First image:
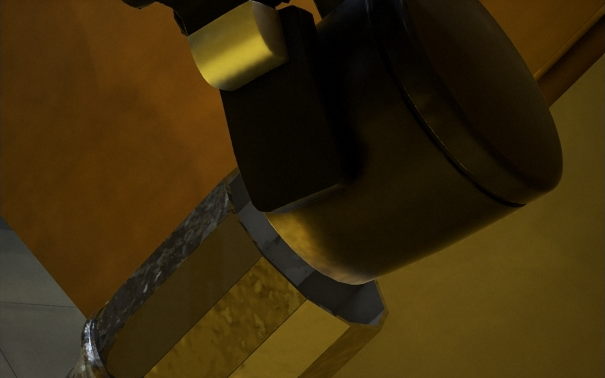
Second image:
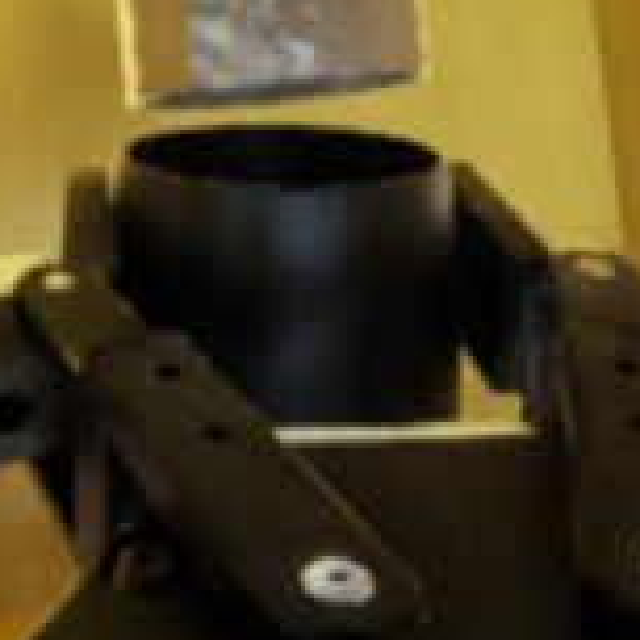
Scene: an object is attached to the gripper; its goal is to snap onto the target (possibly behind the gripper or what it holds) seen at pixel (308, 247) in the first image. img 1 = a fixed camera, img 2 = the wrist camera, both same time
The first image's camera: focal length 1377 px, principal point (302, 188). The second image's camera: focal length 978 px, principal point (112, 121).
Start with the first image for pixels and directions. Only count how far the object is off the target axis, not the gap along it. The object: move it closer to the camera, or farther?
Closer
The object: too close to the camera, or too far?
Too far
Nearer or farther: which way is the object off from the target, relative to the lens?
Farther
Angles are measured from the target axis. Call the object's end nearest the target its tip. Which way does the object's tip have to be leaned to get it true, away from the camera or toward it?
Toward
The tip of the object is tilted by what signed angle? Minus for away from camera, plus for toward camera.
-9°
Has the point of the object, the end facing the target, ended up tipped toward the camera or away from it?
Away from it
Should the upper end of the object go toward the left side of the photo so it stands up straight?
Yes
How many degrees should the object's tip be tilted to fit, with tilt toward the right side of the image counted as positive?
12°
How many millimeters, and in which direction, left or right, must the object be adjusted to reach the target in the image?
9.8 mm, right
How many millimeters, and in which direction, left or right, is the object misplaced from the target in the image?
9.8 mm, left
